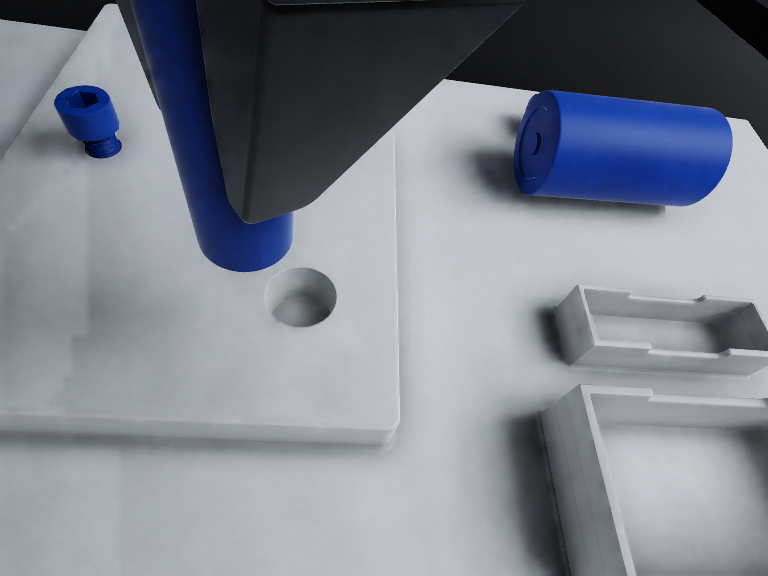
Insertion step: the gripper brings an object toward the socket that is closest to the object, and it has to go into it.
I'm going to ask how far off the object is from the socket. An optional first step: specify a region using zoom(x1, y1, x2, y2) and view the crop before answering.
zoom(100, 170, 410, 480)
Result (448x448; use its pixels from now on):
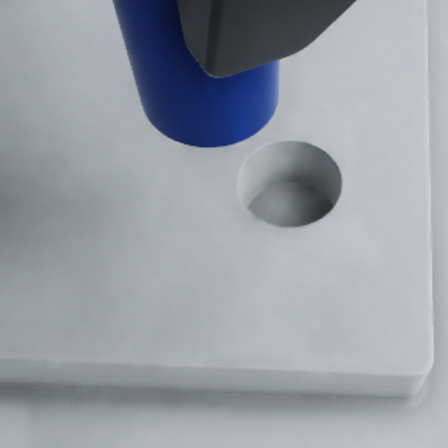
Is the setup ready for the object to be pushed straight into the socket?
Not yet. Swing the object's top 3° away from the camera, pivoting on its bottom. Move the object 10 mm right and 5 mm away from the camera. Then push it straight in.
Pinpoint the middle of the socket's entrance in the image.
(290, 181)
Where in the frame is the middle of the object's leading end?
(211, 93)
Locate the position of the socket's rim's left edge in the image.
(237, 186)
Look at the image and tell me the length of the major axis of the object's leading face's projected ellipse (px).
138 px
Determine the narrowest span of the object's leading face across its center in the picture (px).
107 px
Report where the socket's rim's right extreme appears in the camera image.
(341, 177)
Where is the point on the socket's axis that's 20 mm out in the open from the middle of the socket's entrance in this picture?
(289, 106)
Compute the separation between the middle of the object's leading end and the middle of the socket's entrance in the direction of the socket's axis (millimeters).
30 mm
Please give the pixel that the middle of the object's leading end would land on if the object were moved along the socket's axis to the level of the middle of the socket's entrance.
(231, 214)
